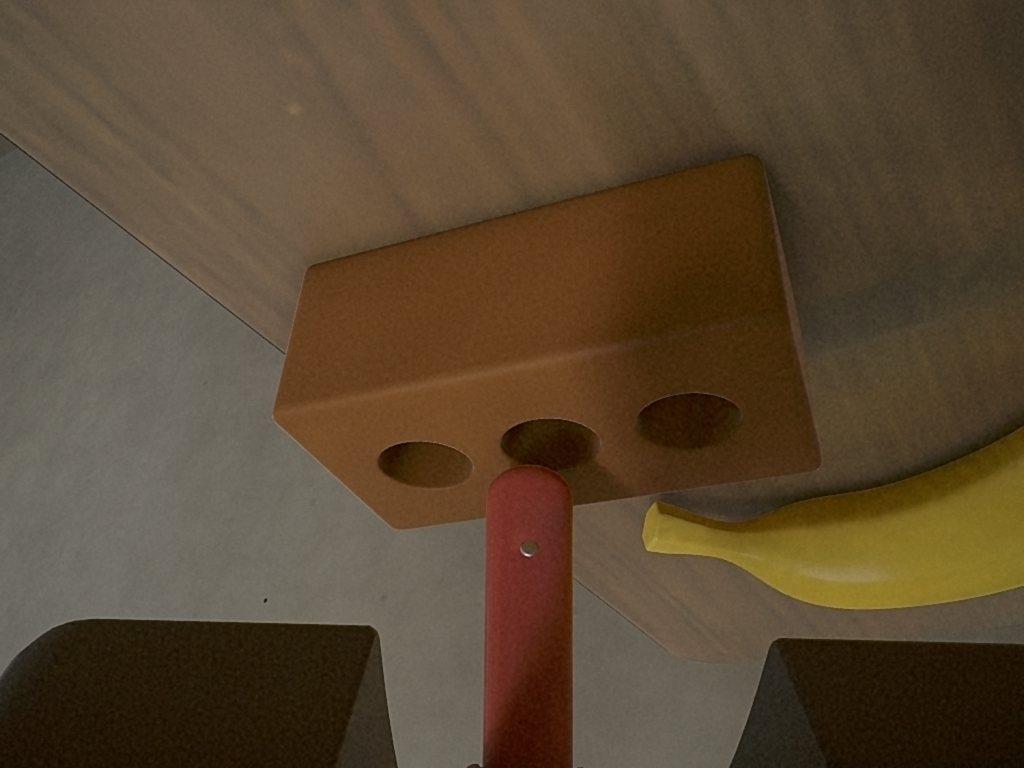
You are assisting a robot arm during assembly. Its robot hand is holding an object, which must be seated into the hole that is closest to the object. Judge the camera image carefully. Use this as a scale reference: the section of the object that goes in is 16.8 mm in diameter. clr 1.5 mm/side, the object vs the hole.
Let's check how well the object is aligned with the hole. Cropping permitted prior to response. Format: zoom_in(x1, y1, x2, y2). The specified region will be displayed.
zoom_in(350, 248, 870, 768)
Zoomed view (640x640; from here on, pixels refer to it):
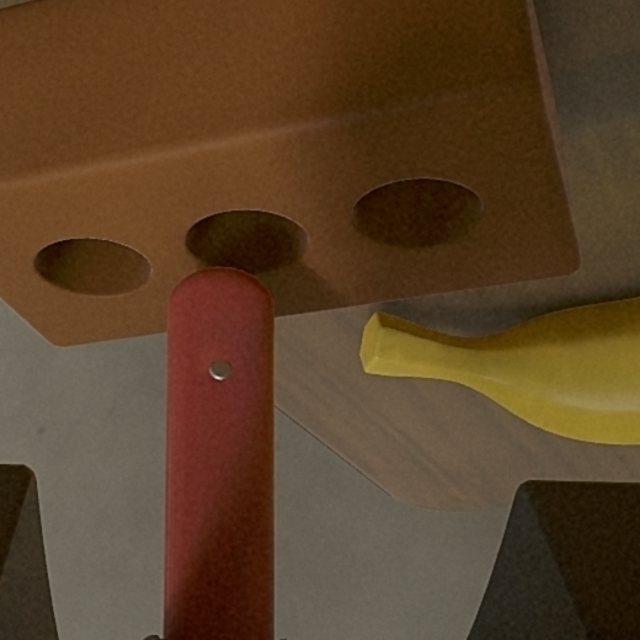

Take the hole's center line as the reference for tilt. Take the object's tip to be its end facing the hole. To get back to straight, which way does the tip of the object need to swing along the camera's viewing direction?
Away from the camera

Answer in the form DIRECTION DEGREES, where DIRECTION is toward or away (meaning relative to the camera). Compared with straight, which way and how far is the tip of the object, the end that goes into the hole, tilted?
toward 3.6
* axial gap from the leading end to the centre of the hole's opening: 6 mm
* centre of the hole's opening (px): (247, 243)

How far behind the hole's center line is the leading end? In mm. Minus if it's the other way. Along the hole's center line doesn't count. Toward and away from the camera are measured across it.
0
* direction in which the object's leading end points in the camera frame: [0.02, -0.86, 0.52]
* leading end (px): (221, 275)
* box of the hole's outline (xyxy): [186, 210, 308, 273]
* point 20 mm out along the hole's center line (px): (246, 355)
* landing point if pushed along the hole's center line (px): (222, 243)
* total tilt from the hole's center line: 3.7°
